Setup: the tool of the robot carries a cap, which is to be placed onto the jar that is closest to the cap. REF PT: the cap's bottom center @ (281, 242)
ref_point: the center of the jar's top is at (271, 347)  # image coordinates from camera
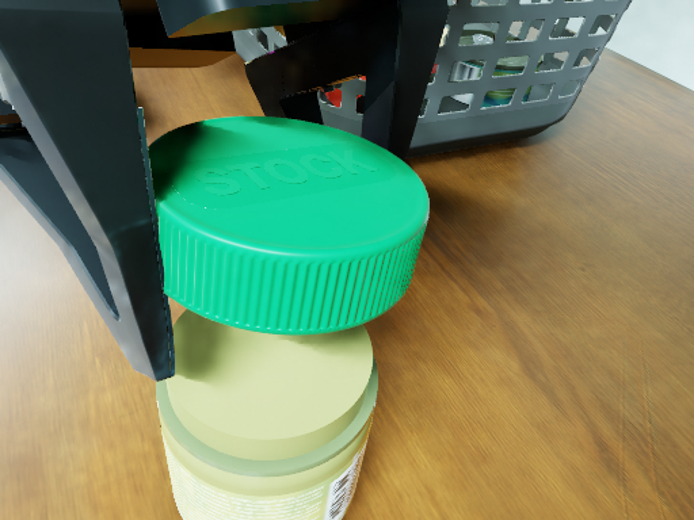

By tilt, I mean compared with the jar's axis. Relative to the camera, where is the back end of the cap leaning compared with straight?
Away from the camera
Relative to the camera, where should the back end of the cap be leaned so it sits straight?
Toward the camera
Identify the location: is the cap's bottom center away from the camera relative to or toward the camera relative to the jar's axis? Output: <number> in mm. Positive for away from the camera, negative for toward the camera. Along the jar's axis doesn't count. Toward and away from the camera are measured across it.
2.3
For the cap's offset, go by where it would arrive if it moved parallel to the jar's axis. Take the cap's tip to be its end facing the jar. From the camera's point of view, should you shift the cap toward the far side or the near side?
The near side
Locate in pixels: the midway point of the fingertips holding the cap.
(271, 315)
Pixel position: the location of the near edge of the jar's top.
(267, 440)
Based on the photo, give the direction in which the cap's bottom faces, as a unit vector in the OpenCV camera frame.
[-0.17, 0.81, 0.56]
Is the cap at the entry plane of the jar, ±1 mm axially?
no
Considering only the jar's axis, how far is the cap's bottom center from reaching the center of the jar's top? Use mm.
37.3 mm
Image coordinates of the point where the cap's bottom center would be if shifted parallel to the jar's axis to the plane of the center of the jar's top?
(276, 341)
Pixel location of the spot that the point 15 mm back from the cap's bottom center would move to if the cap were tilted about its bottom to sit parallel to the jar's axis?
(283, 192)
